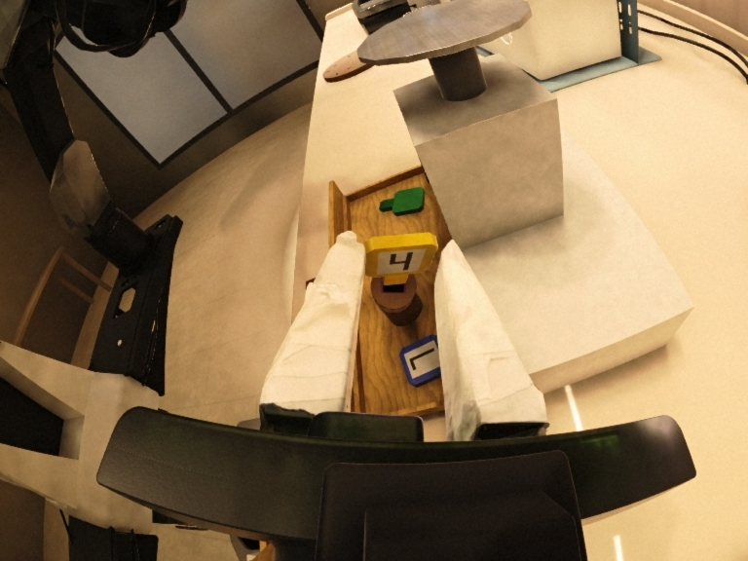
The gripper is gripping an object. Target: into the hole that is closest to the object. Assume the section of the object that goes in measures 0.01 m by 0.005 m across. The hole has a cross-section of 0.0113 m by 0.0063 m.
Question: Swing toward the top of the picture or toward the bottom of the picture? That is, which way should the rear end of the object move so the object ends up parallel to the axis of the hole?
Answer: down

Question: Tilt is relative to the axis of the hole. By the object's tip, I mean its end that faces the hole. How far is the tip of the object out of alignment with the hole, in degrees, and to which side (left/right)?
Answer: 3.9 degrees, left

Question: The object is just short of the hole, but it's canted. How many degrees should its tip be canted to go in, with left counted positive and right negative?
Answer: -3.9°

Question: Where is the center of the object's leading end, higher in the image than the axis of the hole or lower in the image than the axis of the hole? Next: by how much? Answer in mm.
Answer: lower, 2.1 mm

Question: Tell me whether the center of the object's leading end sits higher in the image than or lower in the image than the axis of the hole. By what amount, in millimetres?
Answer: lower, 2.1 mm

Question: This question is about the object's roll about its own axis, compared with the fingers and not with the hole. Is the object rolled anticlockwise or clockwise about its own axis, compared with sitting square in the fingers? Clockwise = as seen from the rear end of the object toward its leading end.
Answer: anticlockwise

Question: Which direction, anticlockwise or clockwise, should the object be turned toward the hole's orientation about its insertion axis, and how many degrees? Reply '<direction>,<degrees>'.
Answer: clockwise,9.1

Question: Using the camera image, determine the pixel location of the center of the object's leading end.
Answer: [393, 281]

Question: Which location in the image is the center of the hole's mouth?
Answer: [393, 286]

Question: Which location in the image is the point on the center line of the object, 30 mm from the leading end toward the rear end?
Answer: [400, 251]

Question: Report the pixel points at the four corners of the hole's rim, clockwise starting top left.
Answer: [383, 279], [404, 280], [404, 292], [382, 291]

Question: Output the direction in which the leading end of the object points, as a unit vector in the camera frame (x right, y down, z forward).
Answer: [-0.03, 0.37, 0.93]

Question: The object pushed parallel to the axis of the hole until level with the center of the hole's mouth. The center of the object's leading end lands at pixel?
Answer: [392, 290]

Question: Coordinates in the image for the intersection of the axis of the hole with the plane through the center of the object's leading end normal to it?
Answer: [394, 276]
